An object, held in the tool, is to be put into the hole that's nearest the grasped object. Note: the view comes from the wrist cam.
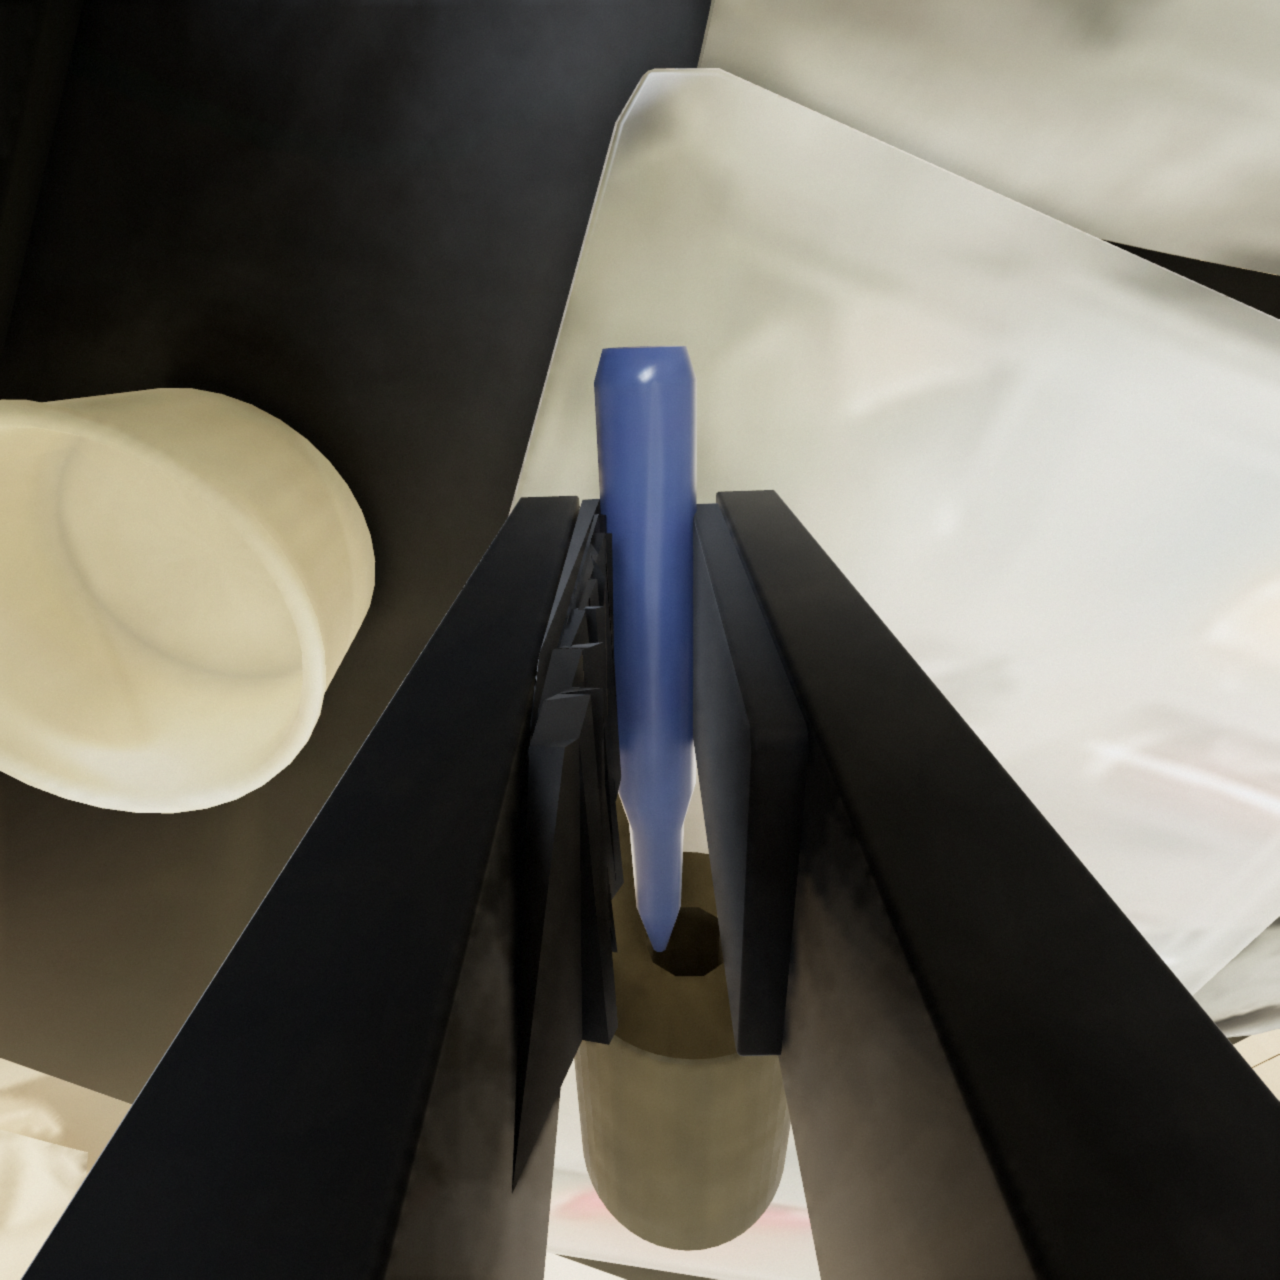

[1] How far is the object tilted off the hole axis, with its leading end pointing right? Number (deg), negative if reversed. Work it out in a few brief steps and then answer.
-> Leading end at (659, 946)
50 mm back along its center line: (651, 613)
If it were straight, that would be at (658, 626)
The difference has a component of 8.1 px left
At about 9.2 px/mm, that's 8.1 / 9.2 = 0.9 mm
Its tail end leans asin(0.9 / 50) = 1° that way, so its leading end points right
Answer: 1

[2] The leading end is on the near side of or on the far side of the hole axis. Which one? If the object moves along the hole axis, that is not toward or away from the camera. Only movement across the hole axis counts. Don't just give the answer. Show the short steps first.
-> Leading end at (659, 946), hole at (687, 940)
Gap along the axis ≈ 3.2 mm
Pushed straight in, it lands at (659, 961)
Its miss has a component of 22.5 px to the near side
Scale that way ≈ 5.94 px/mm
Offset = 22.5 / 5.94 = 3.8 mm
Answer: Near side

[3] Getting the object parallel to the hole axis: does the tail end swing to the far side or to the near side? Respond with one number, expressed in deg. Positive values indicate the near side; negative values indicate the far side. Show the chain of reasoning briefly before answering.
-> Leading end at (659, 946)
50 mm back along its center line: (651, 613)
If it were straight, that would be at (658, 626)
The difference has a component of 14.5 px to the far side
At about 4.11 px/mm, that's 14.5 / 4.11 = 3.5 mm
Its tail end leans asin(3.5 / 50) = 4° that way, so its leading end points to the near side
Answer: 4
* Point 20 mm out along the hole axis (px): (690, 836)
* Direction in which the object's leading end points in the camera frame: [0.03, 0.91, 0.41]
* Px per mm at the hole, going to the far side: 5.8
